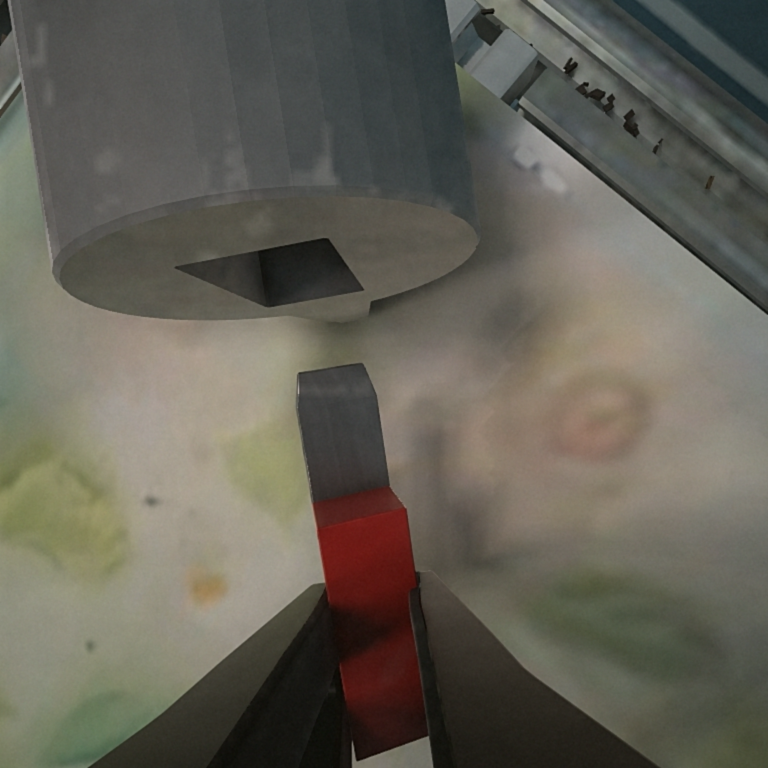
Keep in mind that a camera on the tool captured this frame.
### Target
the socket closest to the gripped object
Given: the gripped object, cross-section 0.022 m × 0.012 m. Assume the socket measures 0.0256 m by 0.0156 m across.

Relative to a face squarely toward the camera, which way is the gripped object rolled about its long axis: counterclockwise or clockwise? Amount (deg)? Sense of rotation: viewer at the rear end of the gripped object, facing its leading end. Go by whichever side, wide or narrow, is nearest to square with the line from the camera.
Clockwise, 6°
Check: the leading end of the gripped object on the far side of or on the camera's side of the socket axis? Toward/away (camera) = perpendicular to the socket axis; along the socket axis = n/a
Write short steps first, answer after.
Leading end at (330, 367), socket at (290, 281)
Gap along the axis ≈ 11.0 mm
Pushed straight in, it lands at (318, 294)
Its miss has a component of 16.2 px away from the camera
Scale that way ≈ 1.76 px/mm
Offset = 16.2 / 1.76 = 9.2 mm
Answer: Far side
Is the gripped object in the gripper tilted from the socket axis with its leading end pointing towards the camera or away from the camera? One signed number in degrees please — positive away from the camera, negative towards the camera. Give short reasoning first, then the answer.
If it were straight, the gripped object would be seen about 87° from end-on
It's seen about 94° from end-on
Its rear end leans 94 - 87 = 7° away from the camera, so its leading end points towards the camera
Answer: -7
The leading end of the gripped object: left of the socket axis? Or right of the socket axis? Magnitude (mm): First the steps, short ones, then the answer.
Leading end at (330, 367), socket at (290, 281)
Gap along the axis ≈ 11.0 mm
Pushed straight in, it lands at (318, 294)
Its miss has a component of 26.3 px right
Scale that way ≈ 7.4 px/mm
Offset = 26.3 / 7.4 = 3.6 mm
Answer: Right, 3.6 mm
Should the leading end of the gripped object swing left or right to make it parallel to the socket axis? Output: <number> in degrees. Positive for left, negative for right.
0
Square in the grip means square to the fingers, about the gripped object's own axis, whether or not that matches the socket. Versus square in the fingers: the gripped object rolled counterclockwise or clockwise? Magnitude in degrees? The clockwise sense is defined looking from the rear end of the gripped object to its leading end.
Clockwise, 13°
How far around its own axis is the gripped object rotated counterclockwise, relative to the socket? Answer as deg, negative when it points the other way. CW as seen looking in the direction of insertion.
-18
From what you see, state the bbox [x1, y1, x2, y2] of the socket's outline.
[171, 237, 365, 307]
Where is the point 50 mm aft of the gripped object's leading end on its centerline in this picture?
(378, 670)
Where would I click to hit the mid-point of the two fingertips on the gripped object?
(377, 619)
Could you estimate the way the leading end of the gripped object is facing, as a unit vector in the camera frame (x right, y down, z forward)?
[-0.14, -0.98, -0.13]
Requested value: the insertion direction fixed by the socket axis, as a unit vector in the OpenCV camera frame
[-0.16, -0.99, -0.01]
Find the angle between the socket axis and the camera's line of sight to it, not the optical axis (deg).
75°
